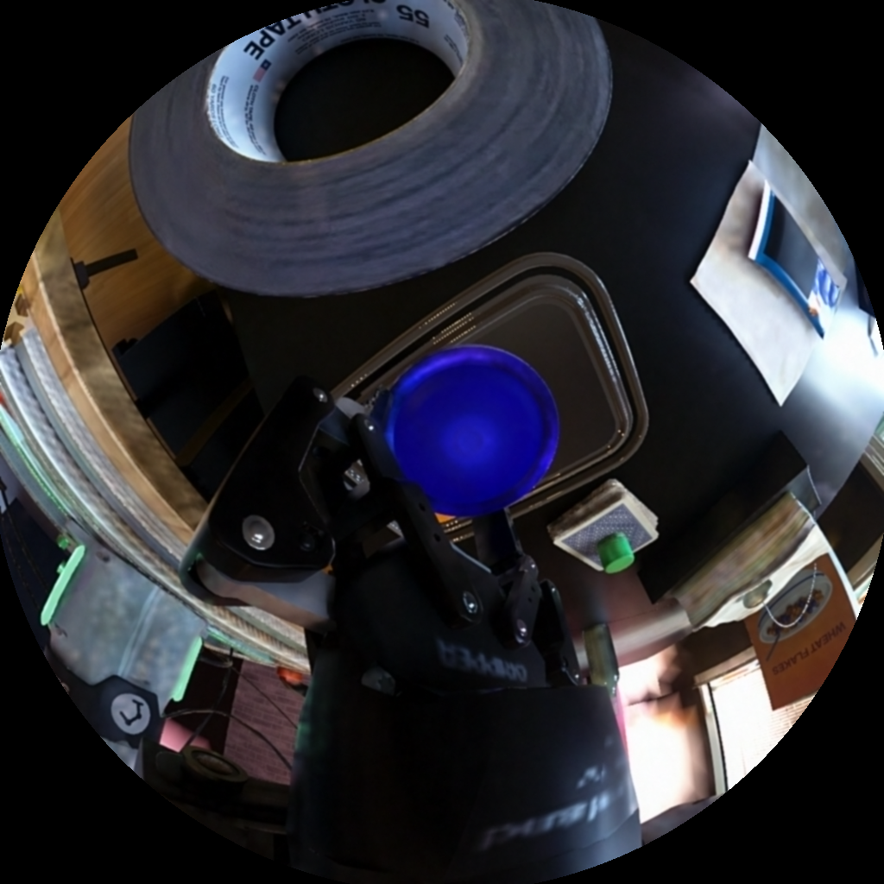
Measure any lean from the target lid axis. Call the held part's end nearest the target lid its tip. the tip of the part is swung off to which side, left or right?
left
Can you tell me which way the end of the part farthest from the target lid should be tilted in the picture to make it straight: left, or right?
Left
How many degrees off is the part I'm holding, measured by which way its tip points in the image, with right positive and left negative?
-6°
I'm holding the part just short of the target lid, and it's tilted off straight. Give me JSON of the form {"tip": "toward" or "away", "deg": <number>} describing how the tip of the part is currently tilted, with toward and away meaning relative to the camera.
{"tip": "away", "deg": 13}
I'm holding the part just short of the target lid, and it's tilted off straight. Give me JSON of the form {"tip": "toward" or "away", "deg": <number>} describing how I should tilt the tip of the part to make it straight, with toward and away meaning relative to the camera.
{"tip": "toward", "deg": 13}
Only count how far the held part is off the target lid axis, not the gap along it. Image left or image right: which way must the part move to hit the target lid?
Image right
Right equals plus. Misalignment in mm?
-5.2 mm
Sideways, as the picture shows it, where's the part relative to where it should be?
Too far left
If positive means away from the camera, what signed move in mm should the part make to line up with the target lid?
+12.7 mm
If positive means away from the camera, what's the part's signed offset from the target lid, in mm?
-12.7 mm
